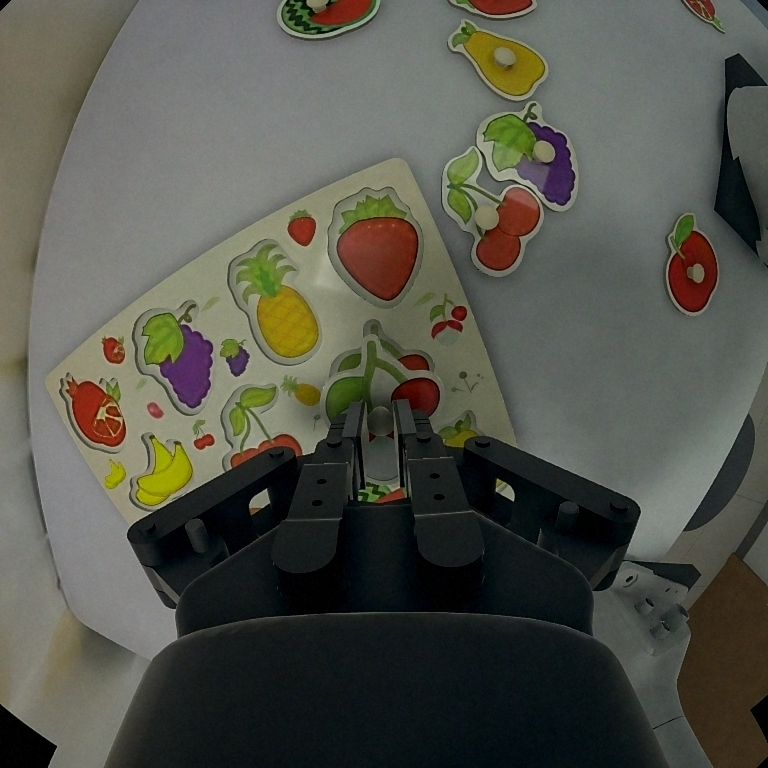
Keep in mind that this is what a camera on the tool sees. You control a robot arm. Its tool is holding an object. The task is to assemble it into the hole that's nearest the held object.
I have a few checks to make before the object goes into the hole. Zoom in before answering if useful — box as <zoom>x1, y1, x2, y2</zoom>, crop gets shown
<zoom>220, 290, 520, 590</zoom>
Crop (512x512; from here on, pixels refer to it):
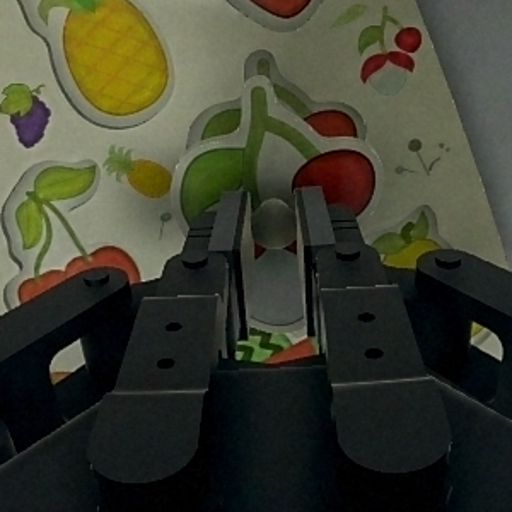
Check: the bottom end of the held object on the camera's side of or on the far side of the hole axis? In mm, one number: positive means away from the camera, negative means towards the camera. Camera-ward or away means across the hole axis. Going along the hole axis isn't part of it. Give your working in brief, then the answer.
Leading end at [268, 215], hole at [270, 174]
Gap along the axis ≈ 33.3 mm
Pushed straight in, it lands at [269, 177]
Its miss has a component of 2.2 px away from the camera
Scale that way ≈ 2.95 px/mm
Offset = 2.2 / 2.95 = 0.7 mm
So: 0.7
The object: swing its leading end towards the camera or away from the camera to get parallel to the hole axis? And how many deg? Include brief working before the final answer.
Leading end at [268, 215]
10 mm back along its center line: [268, 234]
If it were straight, that would be at [268, 230]
The difference has a component of 4.1 px away from the camera
At about 3.56 px/mm, that's 4.1 / 3.56 = 1.2 mm
Its tail end leans asin(1.2 / 10) = 7° that way, so its leading end points towards the camera
So: away, 7°
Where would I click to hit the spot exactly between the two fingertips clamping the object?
[274, 235]
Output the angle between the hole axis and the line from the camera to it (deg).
18°
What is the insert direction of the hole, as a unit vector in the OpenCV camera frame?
[-0.01, -0.29, 0.96]
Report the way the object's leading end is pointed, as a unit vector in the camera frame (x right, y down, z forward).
[-0.02, -0.40, 0.92]
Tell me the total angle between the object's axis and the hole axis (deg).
7°
